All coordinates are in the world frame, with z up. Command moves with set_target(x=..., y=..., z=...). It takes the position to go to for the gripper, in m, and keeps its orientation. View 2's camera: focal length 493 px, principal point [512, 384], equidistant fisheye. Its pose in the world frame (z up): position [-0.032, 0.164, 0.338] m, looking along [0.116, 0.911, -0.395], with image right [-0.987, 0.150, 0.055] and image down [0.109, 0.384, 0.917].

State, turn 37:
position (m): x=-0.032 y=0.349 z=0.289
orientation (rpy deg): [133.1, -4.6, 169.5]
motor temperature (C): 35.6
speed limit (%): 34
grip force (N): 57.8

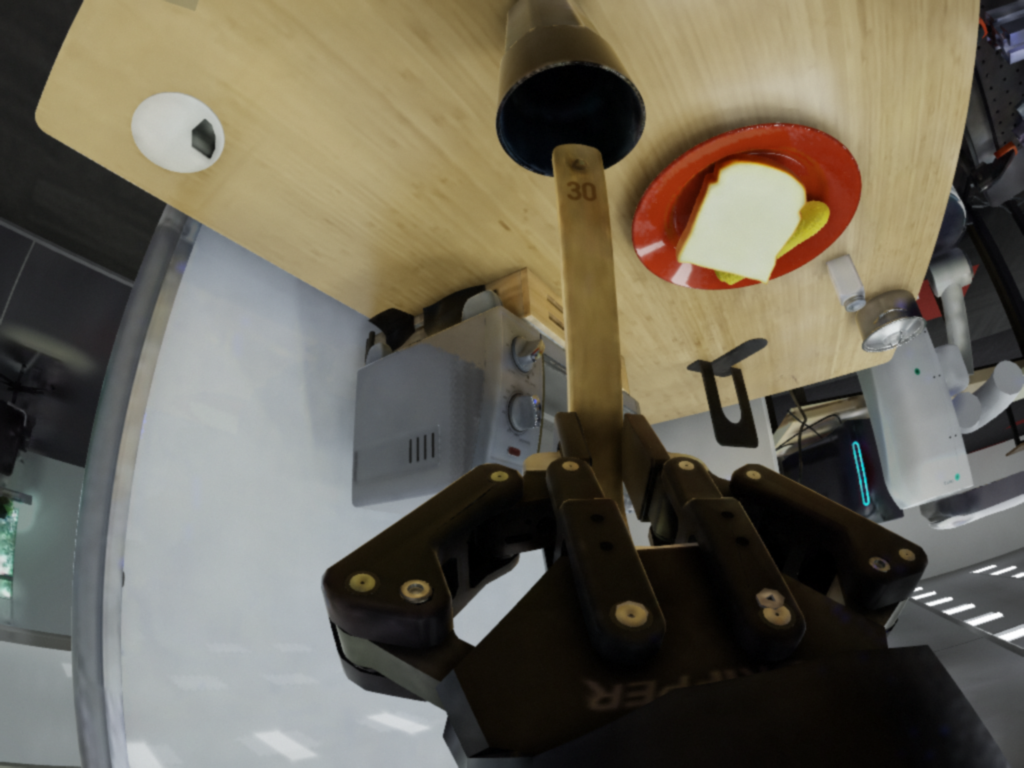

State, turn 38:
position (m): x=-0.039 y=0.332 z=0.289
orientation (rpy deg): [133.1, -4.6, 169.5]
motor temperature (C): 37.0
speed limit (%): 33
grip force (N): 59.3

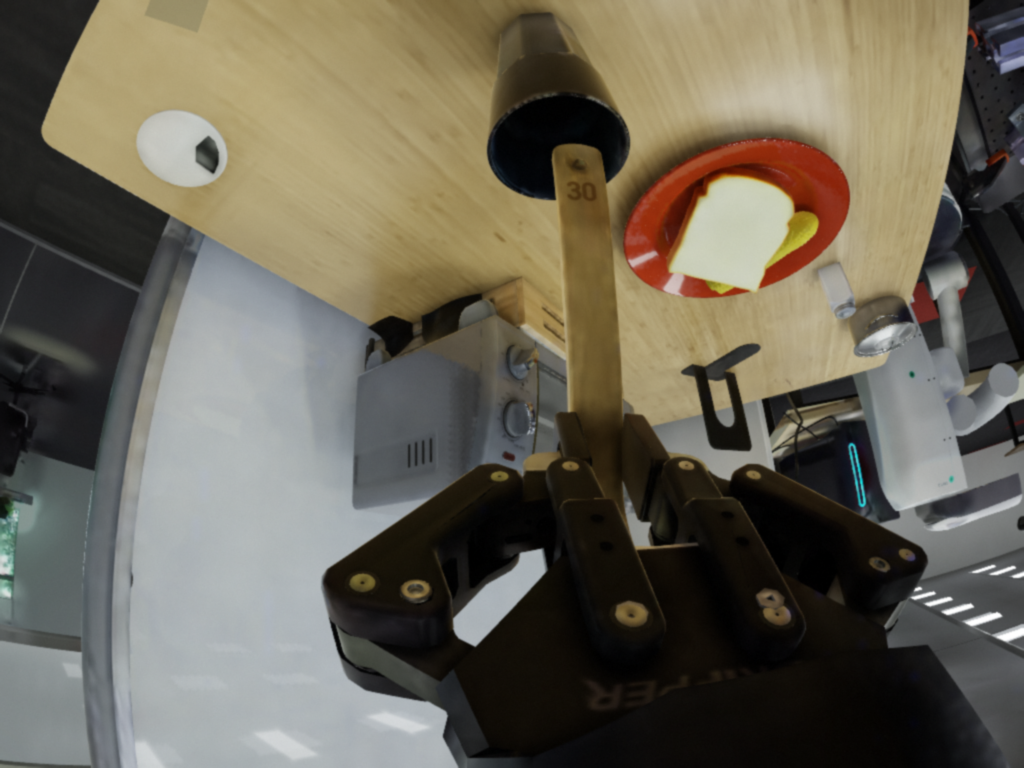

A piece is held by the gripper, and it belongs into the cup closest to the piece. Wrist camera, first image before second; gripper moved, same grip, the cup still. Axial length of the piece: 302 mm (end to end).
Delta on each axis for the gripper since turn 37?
x=-0.007 y=-0.017 z=0.000
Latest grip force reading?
59.3 N
